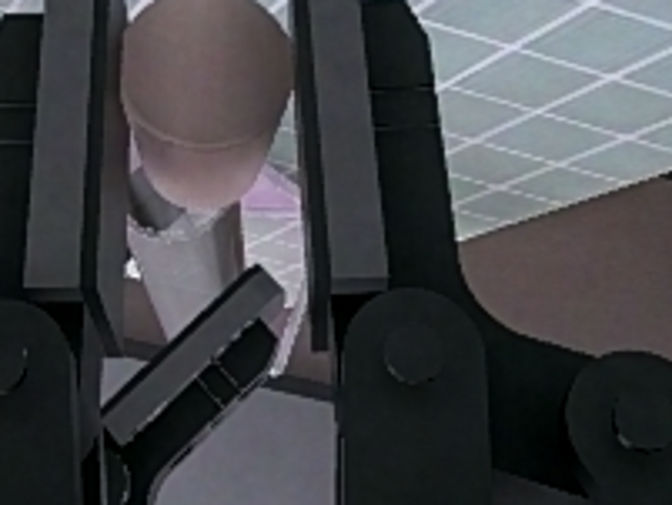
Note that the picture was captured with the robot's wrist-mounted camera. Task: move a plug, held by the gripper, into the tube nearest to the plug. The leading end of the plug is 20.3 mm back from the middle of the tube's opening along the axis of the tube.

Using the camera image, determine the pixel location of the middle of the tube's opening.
(169, 172)

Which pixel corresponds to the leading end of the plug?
(202, 153)

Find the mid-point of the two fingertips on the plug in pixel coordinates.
(206, 48)

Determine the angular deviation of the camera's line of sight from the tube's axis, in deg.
16°

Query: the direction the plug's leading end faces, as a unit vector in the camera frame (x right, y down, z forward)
[0.00, 0.48, 0.88]

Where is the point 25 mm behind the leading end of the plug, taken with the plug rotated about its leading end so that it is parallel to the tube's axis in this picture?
(191, 86)

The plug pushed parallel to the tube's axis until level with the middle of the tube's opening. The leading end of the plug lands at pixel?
(209, 195)

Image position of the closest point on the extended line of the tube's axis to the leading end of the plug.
(158, 128)

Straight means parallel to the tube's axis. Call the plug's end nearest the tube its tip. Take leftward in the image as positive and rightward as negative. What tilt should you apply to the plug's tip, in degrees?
-4°

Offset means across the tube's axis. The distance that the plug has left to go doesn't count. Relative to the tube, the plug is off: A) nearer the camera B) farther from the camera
A

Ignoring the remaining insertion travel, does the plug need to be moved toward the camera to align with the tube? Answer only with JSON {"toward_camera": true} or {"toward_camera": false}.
{"toward_camera": false}

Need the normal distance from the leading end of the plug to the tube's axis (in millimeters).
6.5 mm
